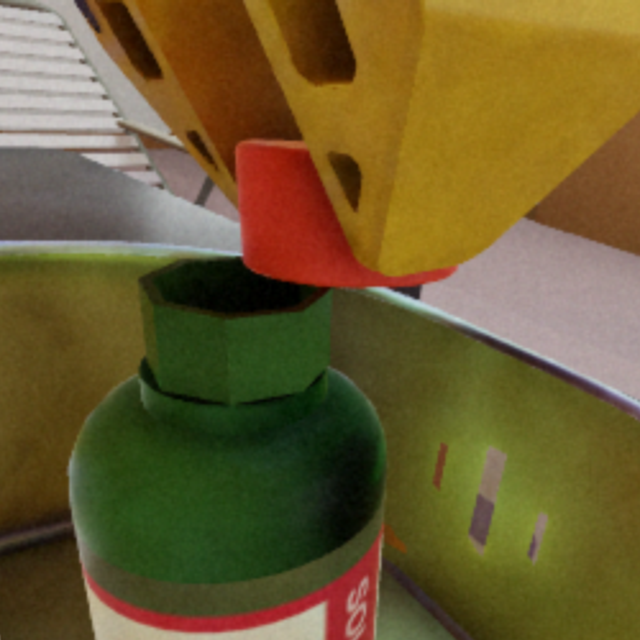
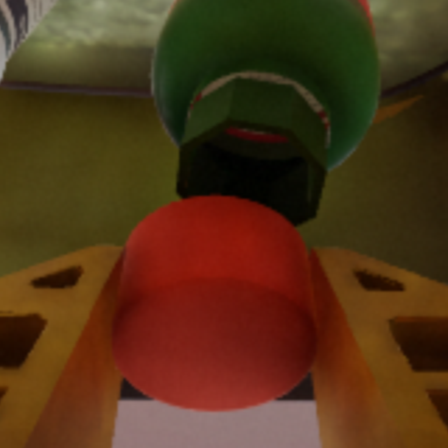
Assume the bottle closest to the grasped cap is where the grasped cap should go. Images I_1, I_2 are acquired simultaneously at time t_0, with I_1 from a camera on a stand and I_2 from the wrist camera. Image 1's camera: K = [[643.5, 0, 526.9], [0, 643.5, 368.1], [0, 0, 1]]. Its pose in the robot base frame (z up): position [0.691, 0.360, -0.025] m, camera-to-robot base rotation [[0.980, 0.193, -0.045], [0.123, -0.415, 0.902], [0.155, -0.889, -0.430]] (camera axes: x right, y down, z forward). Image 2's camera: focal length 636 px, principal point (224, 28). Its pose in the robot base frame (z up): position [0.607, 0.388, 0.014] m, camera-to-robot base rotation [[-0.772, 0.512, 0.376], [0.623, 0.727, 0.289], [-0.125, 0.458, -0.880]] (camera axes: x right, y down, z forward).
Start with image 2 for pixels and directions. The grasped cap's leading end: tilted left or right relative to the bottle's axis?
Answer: left
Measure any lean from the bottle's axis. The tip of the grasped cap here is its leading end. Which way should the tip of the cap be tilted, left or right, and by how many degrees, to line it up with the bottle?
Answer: Right, 7 degrees
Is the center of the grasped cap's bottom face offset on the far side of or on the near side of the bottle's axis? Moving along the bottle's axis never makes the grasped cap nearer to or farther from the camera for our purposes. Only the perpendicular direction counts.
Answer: far side
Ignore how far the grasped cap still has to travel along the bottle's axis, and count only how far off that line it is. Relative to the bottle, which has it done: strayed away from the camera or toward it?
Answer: away
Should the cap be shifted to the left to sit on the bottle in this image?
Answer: No
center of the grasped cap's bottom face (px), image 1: (354, 264)
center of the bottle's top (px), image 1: (239, 283)
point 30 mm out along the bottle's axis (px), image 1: (228, 12)
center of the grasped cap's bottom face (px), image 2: (215, 262)
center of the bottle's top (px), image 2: (248, 182)
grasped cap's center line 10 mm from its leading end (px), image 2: (214, 321)
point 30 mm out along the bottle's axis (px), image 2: (220, 383)
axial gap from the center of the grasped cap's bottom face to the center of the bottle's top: 3 mm
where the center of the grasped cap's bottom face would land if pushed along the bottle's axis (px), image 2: (217, 248)
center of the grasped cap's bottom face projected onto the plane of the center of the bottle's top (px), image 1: (354, 283)
